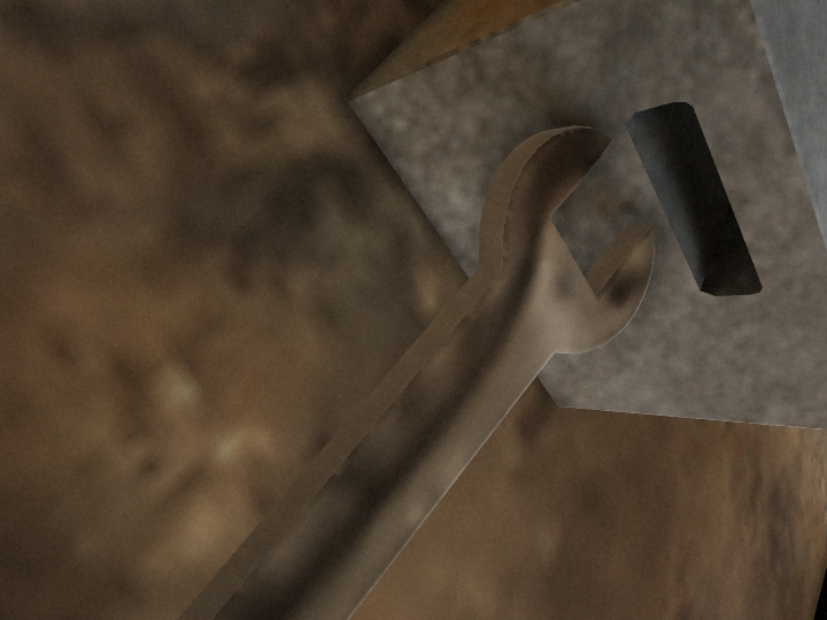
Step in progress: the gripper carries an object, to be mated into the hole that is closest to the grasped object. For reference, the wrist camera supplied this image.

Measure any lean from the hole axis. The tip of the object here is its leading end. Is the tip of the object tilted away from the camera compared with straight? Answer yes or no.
no
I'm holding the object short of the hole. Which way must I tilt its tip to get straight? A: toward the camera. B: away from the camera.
B
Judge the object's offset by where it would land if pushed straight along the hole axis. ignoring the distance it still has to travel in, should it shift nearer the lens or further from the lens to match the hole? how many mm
further from the lens, 1 mm
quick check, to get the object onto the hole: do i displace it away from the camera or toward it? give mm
away from the camera, 1 mm
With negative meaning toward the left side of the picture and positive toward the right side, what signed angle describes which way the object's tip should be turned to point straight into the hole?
-9.5°
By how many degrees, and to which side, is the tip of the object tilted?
9.5° to the right
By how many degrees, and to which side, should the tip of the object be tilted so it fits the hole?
9.5° to the left
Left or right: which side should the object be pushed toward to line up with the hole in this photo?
right
